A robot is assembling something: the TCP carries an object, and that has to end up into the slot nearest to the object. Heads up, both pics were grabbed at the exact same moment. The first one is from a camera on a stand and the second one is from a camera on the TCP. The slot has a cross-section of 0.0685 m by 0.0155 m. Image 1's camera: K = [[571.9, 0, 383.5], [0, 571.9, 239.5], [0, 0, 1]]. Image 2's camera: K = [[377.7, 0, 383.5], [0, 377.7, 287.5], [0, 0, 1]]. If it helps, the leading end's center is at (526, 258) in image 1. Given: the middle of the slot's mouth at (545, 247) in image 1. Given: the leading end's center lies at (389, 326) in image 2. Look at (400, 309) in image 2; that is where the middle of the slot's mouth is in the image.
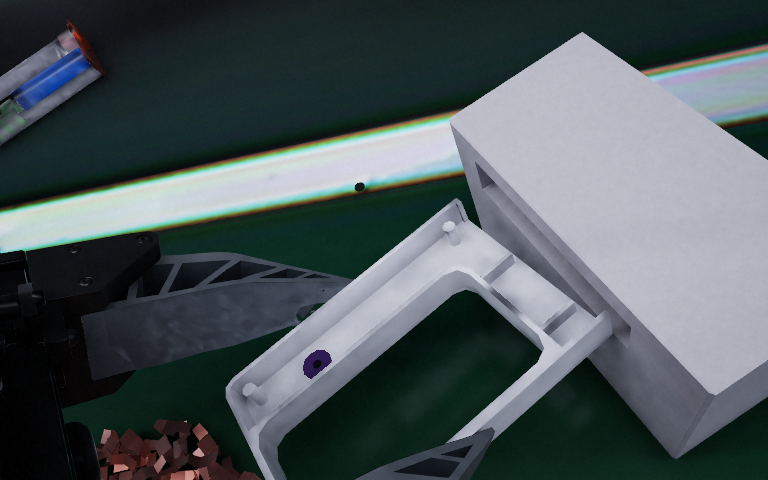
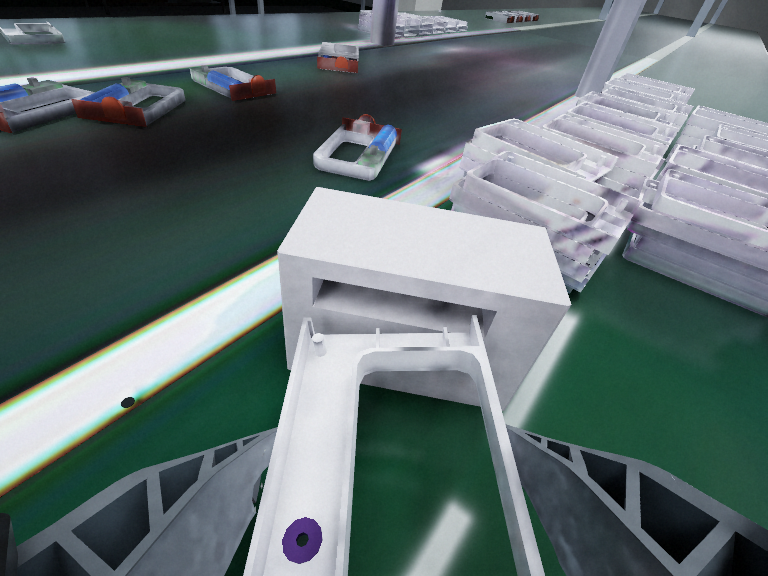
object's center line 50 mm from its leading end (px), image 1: (397, 367)
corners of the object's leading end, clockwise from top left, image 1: (456, 197), (609, 313), (612, 333), (464, 218)
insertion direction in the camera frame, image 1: [0.84, -0.55, 0.03]
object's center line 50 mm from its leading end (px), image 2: (391, 457)
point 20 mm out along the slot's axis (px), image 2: (394, 349)
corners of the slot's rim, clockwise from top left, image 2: (312, 277), (497, 311), (484, 339), (312, 306)
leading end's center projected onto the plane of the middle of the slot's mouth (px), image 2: (391, 317)
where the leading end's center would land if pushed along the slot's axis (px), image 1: (540, 249)
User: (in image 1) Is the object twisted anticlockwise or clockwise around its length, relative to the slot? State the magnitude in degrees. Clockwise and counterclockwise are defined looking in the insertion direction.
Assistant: anticlockwise, 8.2 degrees
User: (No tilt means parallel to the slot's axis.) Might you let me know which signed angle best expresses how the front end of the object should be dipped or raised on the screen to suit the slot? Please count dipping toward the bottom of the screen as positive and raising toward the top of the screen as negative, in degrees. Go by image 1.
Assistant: +6.3°
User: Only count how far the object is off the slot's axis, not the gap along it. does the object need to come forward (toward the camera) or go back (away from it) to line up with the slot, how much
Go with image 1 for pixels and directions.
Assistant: forward, 6.0 mm
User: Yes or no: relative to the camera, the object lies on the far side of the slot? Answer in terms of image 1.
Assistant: Yes
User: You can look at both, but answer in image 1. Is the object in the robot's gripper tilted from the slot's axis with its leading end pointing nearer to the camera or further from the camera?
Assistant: further
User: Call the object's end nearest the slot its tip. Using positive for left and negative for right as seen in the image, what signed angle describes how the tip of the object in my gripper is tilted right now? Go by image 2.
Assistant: 7.9°
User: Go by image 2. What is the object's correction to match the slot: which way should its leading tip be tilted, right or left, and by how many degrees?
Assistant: Right, 7.9 degrees
